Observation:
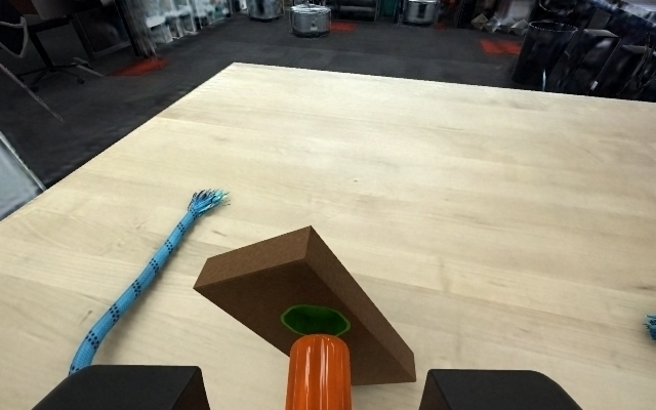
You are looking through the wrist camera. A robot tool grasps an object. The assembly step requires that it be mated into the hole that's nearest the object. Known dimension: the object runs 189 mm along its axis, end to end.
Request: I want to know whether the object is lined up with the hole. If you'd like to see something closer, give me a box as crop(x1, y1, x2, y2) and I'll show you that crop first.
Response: crop(240, 250, 400, 410)
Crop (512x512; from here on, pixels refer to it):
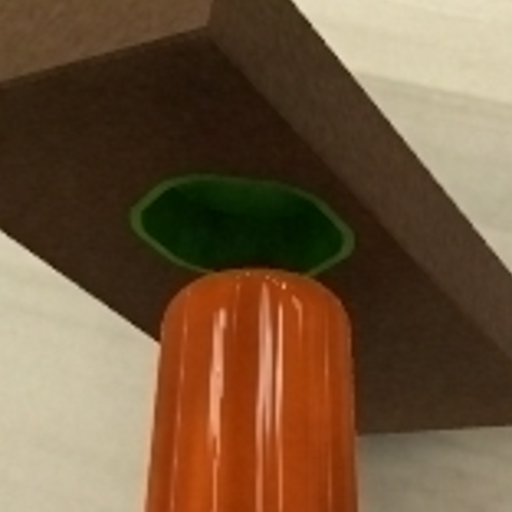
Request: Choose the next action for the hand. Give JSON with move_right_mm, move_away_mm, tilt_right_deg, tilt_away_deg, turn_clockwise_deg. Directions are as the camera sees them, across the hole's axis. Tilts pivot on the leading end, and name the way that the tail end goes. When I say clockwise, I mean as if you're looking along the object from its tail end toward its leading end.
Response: {"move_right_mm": -3.8, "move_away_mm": 0.1, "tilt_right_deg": -6, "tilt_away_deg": -1, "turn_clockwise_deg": 0}
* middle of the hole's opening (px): (241, 232)
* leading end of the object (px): (257, 293)
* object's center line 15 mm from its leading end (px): (254, 396)
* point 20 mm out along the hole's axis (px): (223, 358)
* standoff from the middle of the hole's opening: 0.96 cm
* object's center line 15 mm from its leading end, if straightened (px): (244, 395)
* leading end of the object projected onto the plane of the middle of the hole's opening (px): (264, 234)
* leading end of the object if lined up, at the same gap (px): (233, 290)
